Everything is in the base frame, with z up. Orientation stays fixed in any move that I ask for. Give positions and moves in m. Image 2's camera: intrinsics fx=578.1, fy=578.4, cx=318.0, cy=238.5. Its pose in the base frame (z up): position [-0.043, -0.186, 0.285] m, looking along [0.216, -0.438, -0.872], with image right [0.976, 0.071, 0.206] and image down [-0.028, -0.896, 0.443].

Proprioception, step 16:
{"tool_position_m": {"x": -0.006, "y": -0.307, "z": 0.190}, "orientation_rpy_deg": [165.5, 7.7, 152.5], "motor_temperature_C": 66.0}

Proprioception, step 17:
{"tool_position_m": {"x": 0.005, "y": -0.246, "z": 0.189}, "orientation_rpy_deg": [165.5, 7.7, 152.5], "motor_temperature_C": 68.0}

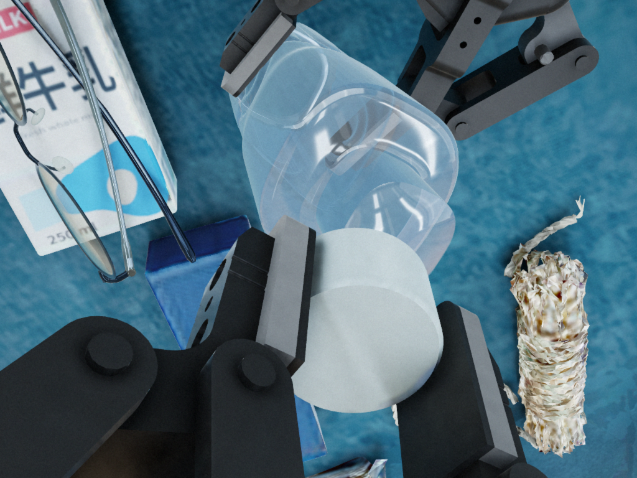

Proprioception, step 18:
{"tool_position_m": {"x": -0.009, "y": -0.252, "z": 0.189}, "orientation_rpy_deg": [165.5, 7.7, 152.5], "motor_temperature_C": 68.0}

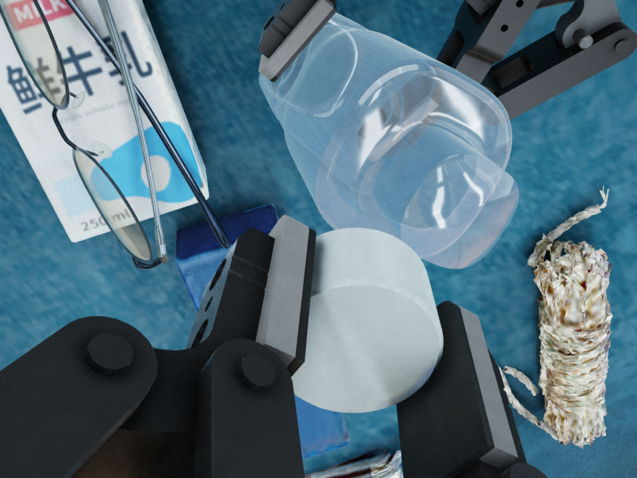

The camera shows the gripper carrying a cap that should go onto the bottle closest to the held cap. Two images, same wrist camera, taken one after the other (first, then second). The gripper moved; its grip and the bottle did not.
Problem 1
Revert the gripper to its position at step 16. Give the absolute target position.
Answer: {"x": -0.006, "y": -0.307, "z": 0.190}
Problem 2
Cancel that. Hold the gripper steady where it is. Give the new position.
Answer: {"x": -0.009, "y": -0.252, "z": 0.189}
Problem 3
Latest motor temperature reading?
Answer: 68.0 C
